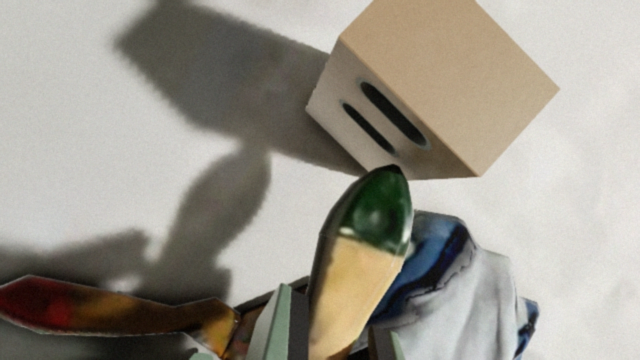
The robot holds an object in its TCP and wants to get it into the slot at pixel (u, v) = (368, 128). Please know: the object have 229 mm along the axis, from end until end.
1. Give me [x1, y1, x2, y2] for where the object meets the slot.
[180, 0, 540, 360]
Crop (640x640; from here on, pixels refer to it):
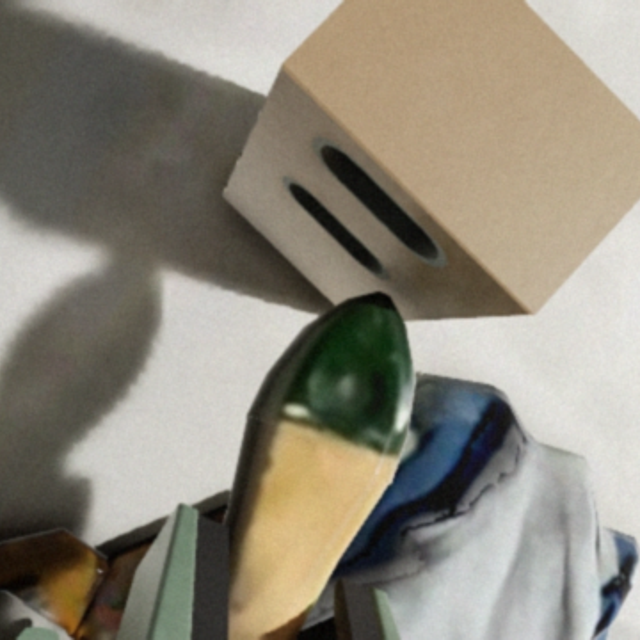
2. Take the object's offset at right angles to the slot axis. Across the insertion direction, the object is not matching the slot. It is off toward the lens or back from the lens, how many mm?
Back from the lens, 5.9 mm.
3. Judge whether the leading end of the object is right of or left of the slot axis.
right
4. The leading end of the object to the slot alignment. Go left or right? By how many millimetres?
left, 19.4 mm
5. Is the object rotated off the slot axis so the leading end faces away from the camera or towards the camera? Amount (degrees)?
away, 7°
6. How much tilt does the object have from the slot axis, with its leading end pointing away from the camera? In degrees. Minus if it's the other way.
7
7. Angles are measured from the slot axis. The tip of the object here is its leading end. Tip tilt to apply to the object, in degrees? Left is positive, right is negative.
-19°
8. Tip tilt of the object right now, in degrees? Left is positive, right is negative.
+19°
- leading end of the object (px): x=383, y=295
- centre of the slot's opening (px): x=335, y=229
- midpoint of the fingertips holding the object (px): x=262, y=587
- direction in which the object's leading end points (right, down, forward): [0.41, -0.89, 0.22]
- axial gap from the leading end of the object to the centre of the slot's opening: 2.6 mm
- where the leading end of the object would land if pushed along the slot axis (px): x=390, y=287
